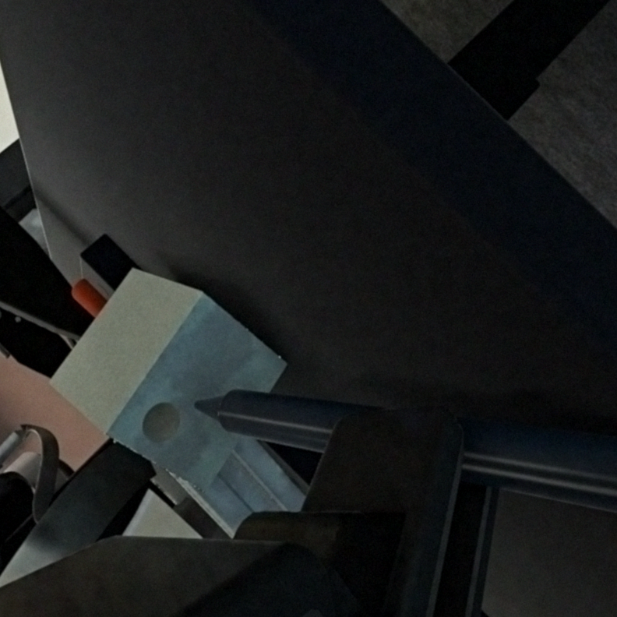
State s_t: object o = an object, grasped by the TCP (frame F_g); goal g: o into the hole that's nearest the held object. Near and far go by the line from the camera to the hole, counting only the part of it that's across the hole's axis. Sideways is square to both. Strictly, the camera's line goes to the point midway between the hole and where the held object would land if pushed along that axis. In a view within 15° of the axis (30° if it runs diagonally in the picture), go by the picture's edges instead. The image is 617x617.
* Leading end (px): (196, 404)
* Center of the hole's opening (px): (161, 422)
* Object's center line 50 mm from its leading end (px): (361, 431)
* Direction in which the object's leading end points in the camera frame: [-0.69, 0.04, 0.73]
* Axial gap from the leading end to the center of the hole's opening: 14.7 mm
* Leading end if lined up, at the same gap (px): (189, 442)
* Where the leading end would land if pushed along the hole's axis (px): (168, 387)
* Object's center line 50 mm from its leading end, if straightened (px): (334, 491)
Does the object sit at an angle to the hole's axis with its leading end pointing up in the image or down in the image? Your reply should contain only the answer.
Down
